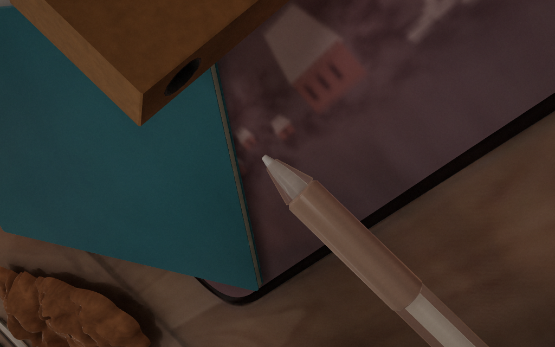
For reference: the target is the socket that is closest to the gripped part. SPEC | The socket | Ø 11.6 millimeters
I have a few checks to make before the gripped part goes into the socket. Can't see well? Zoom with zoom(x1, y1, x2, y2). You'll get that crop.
zoom(160, 40, 400, 280)
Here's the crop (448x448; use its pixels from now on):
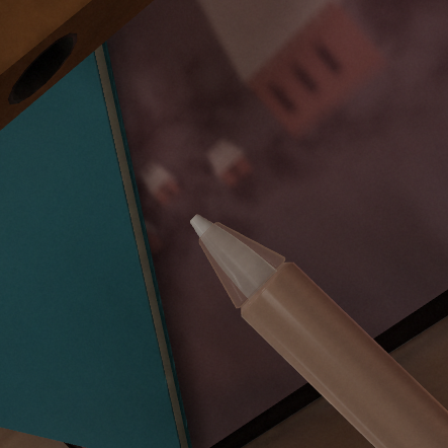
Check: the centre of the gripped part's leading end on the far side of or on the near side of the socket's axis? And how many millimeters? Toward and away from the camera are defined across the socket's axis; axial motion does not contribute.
3 mm to the far side
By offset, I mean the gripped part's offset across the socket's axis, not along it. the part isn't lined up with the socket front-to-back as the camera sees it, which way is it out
back, away from the camera
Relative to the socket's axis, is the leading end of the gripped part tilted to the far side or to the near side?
far side
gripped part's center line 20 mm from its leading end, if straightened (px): (296, 317)
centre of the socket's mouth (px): (43, 69)
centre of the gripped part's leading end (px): (193, 217)
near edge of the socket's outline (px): (35, 61)
